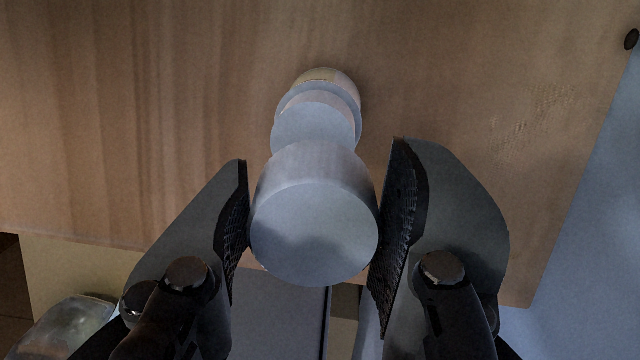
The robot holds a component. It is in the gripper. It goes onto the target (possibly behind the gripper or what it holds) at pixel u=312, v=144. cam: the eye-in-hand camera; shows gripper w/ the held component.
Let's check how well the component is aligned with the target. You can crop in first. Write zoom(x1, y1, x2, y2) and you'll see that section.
zoom(190, 20, 450, 280)
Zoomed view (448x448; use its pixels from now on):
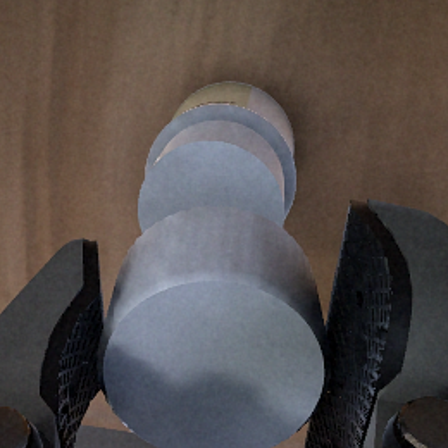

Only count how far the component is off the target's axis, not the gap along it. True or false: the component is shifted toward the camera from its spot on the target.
False

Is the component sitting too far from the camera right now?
Yes

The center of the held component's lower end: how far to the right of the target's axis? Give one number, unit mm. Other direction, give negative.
5.0

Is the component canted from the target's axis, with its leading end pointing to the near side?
Yes

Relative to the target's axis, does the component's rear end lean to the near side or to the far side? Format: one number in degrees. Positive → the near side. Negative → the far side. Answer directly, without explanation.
-5

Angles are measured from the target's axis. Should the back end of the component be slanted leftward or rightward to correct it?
It should be slanted leftward.

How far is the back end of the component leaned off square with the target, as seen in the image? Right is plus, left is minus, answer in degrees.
5°
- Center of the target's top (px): [210, 213]
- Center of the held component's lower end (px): [216, 297]
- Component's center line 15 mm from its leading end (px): [214, 344]
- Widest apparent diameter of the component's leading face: 200 px
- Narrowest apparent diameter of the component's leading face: 172 px
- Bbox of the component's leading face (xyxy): [116, 205, 316, 378]
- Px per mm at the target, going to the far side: 4.4
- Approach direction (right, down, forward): [0.07, -0.39, 0.92]
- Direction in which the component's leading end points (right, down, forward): [0.01, -0.48, 0.88]
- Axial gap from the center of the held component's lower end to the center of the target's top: 29.7 mm
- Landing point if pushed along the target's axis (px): [227, 241]
